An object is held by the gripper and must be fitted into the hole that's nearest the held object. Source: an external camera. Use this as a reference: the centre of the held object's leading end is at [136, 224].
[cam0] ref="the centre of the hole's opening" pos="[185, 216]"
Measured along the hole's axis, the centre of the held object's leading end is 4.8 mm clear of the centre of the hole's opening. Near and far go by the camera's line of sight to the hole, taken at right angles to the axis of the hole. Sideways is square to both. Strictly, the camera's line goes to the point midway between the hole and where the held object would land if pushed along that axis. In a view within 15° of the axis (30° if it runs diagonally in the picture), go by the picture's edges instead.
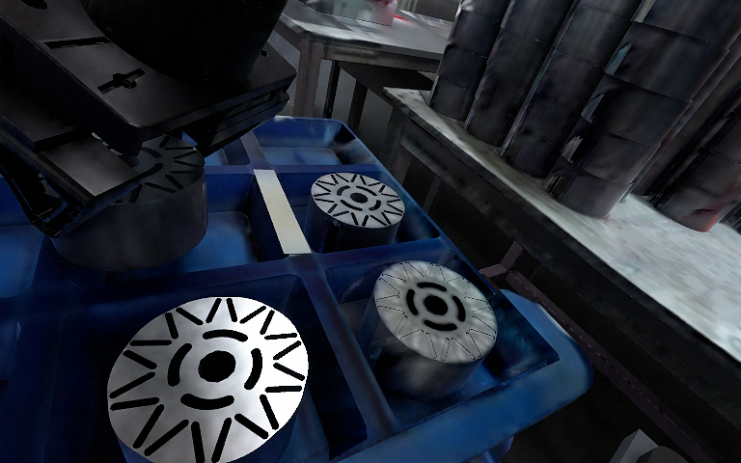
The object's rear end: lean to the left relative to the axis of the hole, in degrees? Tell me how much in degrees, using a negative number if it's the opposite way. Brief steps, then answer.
Lower end at [136, 224]
20 mm back along its center line: [130, 195]
If it were straight, that would be at [131, 195]
The difference has a component of 0.8 px to the left
At about 2.23 px/mm, that's 0.8 / 2.23 = 0.4 mm
Its rear end leans asin(0.4 / 20) = 1° that way, so its lower end points to the right
Answer: 1
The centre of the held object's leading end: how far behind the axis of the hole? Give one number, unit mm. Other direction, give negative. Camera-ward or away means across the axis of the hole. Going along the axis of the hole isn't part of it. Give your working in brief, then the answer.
Lower end at [136, 224], hole at [185, 216]
Gap along the axis ≈ 4.8 mm
Pushed straight in, it lands at [137, 230]
Its miss has a component of 10.5 px toward the viewer
Scale that way ≈ 1.02 px/mm
Offset = 10.5 / 1.02 = 10.3 mm
Answer: -10.3
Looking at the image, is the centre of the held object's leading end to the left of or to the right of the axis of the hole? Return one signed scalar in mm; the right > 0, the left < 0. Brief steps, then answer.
Lower end at [136, 224], hole at [185, 216]
Gap along the axis ≈ 4.8 mm
Pushed straight in, it lands at [137, 230]
Its miss has a component of 49.1 px to the left
Scale that way ≈ 1.9 px/mm
Offset = 49.1 / 1.9 = 25.8 mm
Answer: -25.8
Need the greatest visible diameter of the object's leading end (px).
158
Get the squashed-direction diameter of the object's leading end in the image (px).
81
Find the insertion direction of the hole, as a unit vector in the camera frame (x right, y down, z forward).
[-0.25, 0.77, 0.59]
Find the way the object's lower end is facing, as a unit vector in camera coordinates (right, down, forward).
[-0.23, 0.77, 0.60]
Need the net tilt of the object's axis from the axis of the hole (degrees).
1
